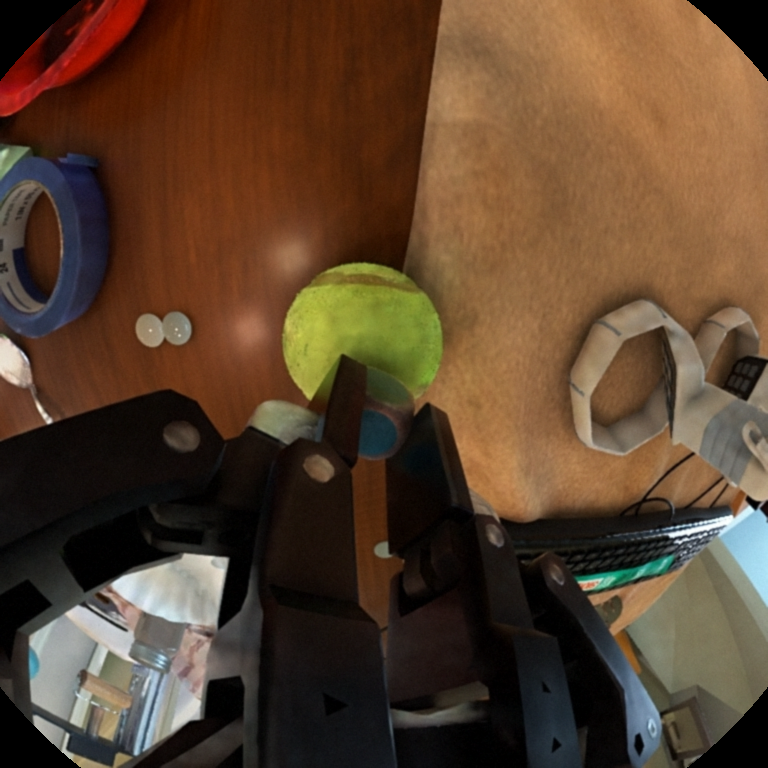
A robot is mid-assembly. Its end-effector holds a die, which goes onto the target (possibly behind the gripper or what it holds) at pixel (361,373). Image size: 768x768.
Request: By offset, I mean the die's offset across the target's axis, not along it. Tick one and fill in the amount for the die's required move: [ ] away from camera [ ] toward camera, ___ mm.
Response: Toward camera, 4.9 mm

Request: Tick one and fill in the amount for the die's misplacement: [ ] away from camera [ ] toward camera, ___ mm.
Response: Away from camera, 4.9 mm

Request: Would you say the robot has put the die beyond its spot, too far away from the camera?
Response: Yes

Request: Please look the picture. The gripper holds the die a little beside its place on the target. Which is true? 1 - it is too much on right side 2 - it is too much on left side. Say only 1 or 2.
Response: 1

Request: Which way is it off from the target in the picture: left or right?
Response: Right

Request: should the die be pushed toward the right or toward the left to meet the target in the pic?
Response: toward the left
